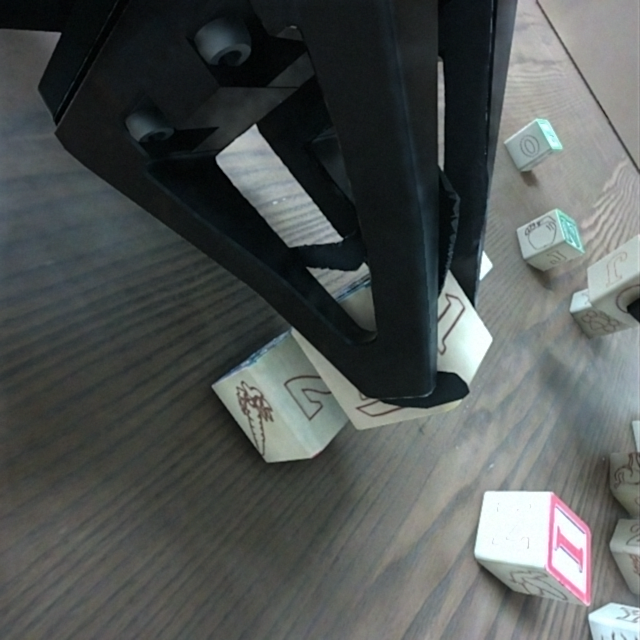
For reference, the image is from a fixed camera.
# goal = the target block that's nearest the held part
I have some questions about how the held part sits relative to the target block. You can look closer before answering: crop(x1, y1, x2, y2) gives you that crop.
crop(200, 230, 490, 520)
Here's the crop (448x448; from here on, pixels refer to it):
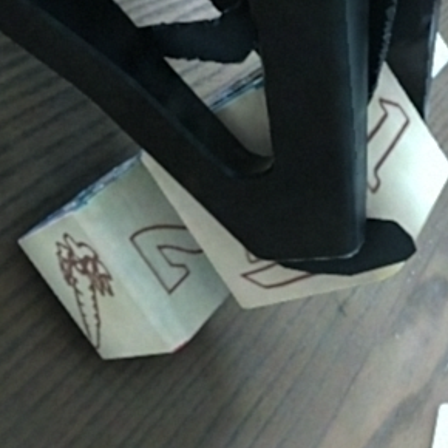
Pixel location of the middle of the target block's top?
(181, 230)
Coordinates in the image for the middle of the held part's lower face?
(232, 188)
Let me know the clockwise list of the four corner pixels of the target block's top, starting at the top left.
(78, 205), (181, 127), (267, 251), (182, 350)
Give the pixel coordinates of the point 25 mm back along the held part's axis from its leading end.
(347, 138)
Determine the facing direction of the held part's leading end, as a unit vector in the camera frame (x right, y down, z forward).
[-0.61, 0.35, 0.71]
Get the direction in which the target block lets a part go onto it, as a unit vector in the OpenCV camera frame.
[-0.56, 0.33, 0.76]
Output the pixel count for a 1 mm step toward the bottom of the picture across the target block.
5.5
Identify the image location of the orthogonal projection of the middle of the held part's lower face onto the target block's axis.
(218, 216)
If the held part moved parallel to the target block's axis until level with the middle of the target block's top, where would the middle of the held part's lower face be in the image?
(196, 204)
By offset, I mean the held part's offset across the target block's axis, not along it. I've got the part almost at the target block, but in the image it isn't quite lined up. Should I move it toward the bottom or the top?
bottom
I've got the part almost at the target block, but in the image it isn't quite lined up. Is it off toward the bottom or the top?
top
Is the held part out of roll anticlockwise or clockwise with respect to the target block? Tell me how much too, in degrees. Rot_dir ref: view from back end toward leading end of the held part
0°
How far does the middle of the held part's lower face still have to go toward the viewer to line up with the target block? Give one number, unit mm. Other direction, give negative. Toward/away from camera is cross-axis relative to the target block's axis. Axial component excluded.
+5
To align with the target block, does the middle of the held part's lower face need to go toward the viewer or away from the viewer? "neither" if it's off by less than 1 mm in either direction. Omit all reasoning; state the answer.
Toward
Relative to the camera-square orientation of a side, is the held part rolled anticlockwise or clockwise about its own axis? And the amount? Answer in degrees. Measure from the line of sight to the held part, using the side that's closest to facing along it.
Anticlockwise, 15°
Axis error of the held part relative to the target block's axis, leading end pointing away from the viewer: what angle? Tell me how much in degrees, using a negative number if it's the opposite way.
-4
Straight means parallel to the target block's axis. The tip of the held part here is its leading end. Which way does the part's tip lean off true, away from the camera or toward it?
Toward
